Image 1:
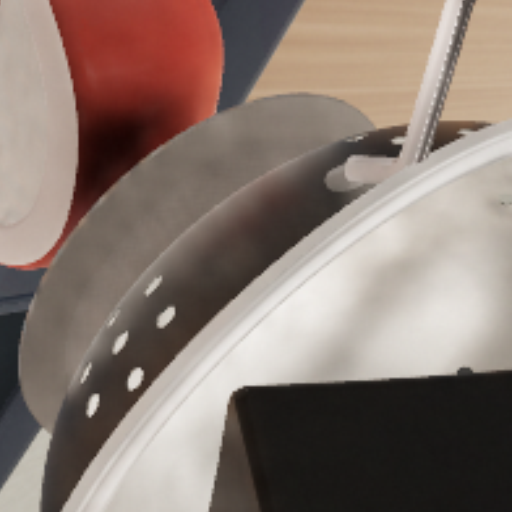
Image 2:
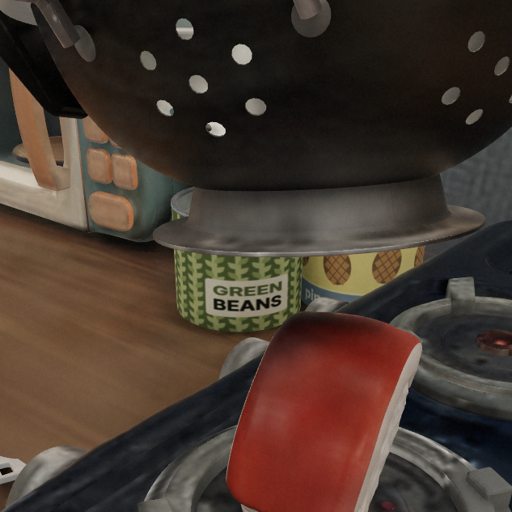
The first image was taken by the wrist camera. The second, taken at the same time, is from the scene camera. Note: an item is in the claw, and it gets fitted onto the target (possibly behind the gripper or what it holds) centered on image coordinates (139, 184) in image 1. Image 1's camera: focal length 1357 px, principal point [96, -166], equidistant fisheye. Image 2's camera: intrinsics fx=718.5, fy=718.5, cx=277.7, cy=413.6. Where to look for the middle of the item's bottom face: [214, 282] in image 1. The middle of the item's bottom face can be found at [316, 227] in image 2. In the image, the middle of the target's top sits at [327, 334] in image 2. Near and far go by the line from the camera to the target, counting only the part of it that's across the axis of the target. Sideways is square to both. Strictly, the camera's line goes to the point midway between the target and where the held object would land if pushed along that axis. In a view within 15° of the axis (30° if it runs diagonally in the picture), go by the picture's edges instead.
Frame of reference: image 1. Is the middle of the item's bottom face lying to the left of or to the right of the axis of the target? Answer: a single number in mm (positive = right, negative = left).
-2

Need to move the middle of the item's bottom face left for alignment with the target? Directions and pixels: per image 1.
No

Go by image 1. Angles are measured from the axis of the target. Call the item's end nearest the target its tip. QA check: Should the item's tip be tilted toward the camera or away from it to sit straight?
The tip should be tilted 11° toward the camera.

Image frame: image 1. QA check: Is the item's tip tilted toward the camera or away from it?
The tip is tilted 11° away from the camera.

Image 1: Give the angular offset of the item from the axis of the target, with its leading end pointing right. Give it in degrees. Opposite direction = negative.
0

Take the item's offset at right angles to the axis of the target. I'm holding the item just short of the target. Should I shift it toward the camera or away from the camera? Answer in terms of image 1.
I should shift it away from the camera.

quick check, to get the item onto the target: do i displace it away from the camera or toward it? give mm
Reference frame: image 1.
away from the camera, 4 mm
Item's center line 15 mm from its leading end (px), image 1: [280, 350]
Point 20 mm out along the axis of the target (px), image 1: [227, 275]
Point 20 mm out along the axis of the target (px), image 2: [333, 236]
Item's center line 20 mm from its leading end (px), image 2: [312, 110]
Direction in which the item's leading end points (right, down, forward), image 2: [0.06, 0.92, 0.38]
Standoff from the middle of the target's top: 21 mm
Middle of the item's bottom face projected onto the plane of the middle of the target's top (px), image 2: [311, 328]
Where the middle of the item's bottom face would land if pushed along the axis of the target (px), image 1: [121, 185]
